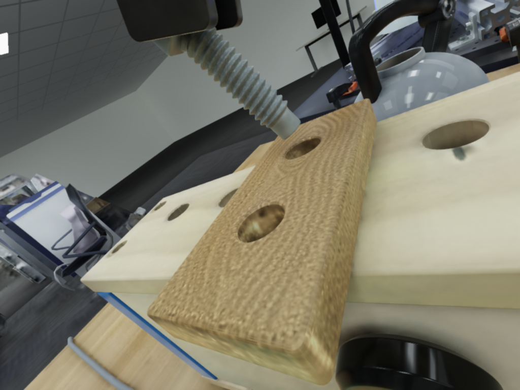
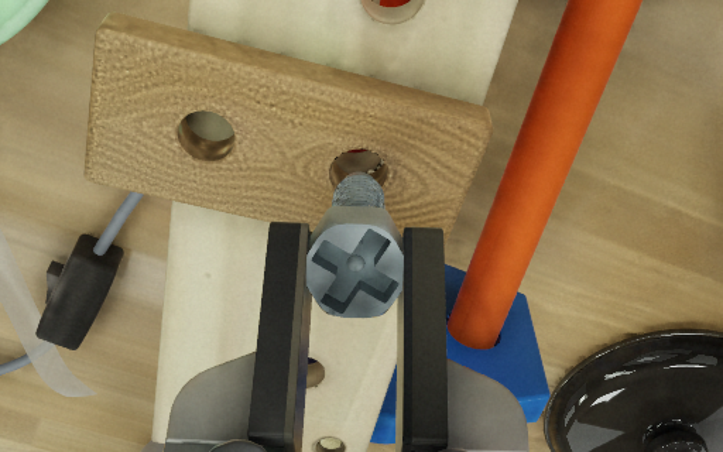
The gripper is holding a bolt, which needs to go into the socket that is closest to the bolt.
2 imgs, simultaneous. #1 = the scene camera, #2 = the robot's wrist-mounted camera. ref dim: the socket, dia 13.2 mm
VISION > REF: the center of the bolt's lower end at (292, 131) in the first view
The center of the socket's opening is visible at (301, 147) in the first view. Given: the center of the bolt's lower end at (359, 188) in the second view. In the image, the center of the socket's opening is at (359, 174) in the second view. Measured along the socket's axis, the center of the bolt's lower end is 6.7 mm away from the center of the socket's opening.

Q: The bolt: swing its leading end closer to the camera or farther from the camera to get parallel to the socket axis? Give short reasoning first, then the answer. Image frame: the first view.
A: If it were straight, the bolt would be seen about 75° from end-on
It's seen about 79° from end-on
Its back end leans 79 - 75 = 4° farther from the camera, so its leading end points closer to the camera
So: Farther

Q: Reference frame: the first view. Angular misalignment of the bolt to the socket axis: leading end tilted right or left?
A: Right

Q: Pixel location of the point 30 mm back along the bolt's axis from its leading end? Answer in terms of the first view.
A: (222, 62)

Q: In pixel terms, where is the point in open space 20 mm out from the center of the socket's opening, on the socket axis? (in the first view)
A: (274, 93)

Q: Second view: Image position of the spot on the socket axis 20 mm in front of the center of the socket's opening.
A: (358, 224)

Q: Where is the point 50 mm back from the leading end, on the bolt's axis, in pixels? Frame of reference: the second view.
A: (355, 267)

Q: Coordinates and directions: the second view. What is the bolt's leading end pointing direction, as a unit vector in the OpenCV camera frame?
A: [0.01, -0.31, 0.95]

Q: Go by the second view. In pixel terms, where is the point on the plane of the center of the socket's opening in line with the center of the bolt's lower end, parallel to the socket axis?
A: (359, 173)

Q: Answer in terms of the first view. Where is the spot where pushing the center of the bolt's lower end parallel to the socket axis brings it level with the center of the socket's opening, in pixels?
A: (300, 148)
